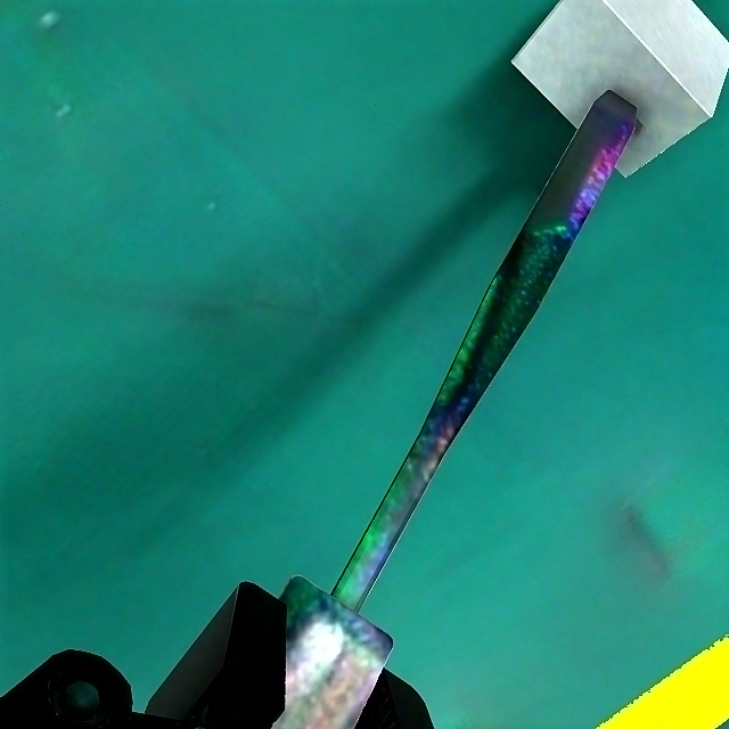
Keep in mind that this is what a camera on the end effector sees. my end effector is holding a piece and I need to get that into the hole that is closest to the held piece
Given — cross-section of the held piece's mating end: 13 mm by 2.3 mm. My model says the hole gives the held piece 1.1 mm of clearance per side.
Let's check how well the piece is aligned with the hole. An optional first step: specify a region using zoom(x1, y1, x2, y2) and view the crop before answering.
zoom(520, 30, 710, 220)
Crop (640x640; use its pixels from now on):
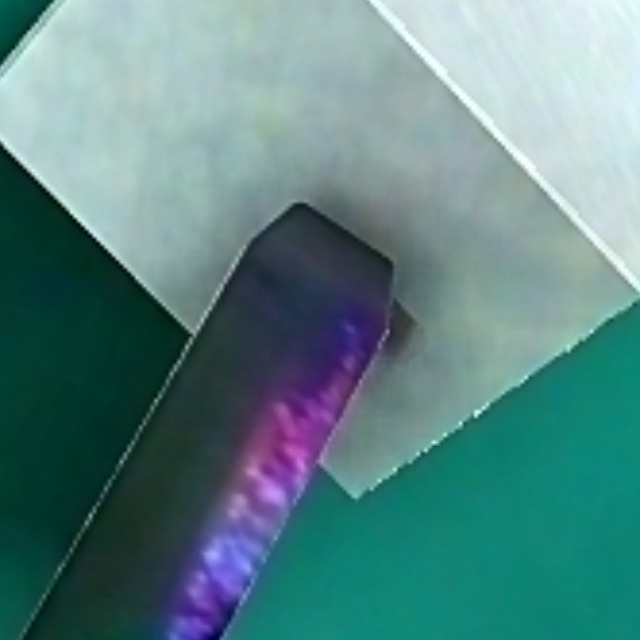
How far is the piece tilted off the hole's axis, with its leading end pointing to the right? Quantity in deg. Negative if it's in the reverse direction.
0
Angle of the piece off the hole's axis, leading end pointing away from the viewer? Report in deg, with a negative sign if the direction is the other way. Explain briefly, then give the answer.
If it were straight, the piece would be seen about 25° from end-on
It's seen about 29° from end-on
Its tail end leans 29 - 25 = 4° away from the viewer, so its leading end points toward the viewer
Answer: -4
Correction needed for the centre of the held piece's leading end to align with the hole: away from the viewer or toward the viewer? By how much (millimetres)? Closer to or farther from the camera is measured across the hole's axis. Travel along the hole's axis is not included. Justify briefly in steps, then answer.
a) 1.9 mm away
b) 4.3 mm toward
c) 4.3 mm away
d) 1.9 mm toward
Leading end at (341, 240), hole at (348, 296)
Gap along the axis ≈ 1.1 mm
Pushed straight in, it lands at (344, 234)
Its miss has a component of 58.2 px toward the viewer
Scale that way ≈ 13.44 px/mm
Offset = 58.2 / 13.44 = 4.3 mm
Answer: c
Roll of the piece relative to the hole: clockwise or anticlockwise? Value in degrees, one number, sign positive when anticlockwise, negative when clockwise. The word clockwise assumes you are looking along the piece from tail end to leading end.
+10
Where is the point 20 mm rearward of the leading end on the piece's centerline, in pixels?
(265, 377)
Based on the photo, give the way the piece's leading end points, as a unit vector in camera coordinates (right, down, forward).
[0.51, -0.75, 0.42]
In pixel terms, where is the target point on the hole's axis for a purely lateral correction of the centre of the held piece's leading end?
(345, 302)
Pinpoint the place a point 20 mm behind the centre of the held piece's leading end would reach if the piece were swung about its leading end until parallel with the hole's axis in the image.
(275, 362)
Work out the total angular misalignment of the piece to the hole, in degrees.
4
